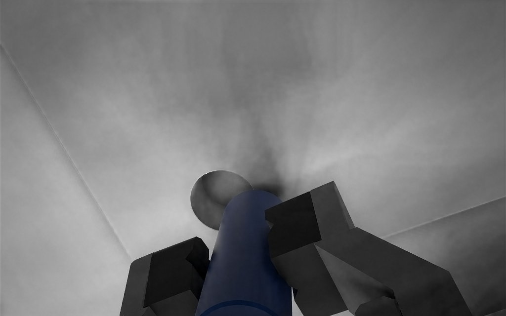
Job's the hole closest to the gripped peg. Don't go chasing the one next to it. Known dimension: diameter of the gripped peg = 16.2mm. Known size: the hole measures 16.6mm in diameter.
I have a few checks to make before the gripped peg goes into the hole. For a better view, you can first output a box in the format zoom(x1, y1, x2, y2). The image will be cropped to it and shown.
zoom(130, 46, 400, 316)
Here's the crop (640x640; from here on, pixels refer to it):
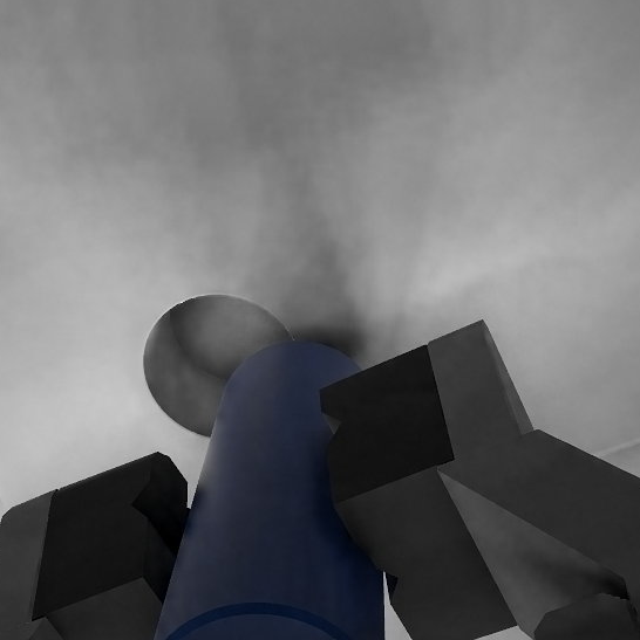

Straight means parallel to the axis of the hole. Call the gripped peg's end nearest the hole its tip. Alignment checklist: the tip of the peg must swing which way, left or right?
right

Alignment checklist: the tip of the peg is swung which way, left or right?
left

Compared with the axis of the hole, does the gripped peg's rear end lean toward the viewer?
Yes

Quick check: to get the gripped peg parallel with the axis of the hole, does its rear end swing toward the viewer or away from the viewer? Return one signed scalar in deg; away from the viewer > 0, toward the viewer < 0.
5

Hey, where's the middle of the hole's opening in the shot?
(221, 368)

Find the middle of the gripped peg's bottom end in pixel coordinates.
(299, 414)

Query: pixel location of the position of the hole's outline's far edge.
(202, 435)

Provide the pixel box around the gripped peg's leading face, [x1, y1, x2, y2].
[220, 339, 379, 485]

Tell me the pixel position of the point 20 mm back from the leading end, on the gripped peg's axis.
(288, 506)

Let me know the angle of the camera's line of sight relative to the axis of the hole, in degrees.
28

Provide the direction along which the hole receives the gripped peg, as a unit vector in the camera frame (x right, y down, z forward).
[0.11, -0.36, 0.93]

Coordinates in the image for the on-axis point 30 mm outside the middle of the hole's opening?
(163, 523)

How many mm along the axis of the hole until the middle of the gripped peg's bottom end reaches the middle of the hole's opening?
6 mm

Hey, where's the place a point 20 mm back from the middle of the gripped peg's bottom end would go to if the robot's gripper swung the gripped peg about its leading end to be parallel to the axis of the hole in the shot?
(275, 521)
